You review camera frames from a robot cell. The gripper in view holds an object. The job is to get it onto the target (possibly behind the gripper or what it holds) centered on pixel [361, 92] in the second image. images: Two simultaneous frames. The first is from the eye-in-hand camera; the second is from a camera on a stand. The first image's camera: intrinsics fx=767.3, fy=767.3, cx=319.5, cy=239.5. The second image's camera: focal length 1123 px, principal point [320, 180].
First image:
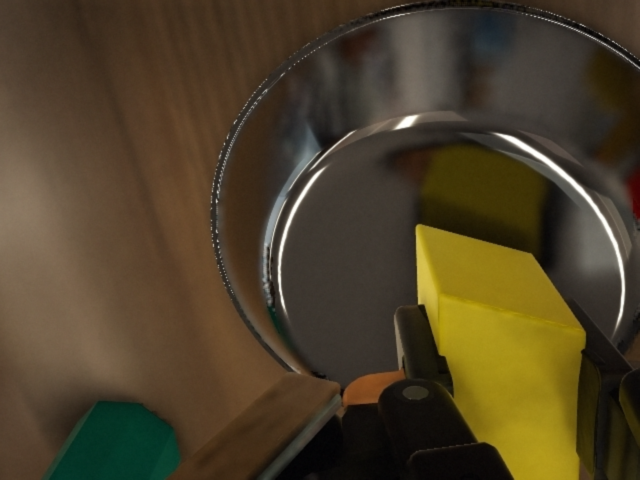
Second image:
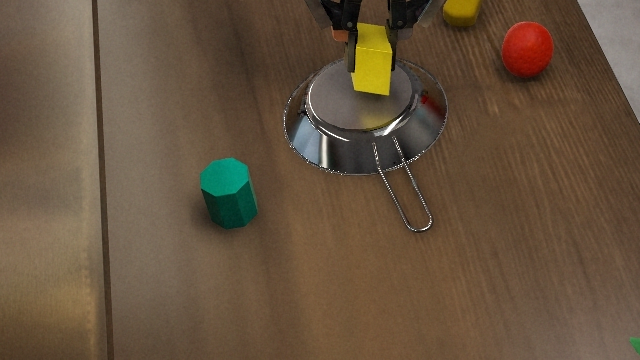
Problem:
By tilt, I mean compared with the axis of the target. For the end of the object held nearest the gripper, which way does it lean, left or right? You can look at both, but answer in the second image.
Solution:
right
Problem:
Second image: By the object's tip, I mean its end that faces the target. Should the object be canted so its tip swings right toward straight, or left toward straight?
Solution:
Right
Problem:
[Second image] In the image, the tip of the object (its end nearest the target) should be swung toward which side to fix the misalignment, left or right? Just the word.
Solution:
right
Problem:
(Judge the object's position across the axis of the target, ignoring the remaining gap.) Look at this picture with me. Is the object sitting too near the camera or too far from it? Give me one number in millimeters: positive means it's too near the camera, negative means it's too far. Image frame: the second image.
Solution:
-2.5 mm
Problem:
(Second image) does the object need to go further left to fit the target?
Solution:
yes
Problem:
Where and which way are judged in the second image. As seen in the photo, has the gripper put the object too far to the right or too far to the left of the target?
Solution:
It has put it too far to the right.
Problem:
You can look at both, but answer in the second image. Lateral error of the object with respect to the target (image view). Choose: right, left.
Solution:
Right
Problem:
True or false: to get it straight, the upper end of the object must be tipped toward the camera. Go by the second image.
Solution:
True
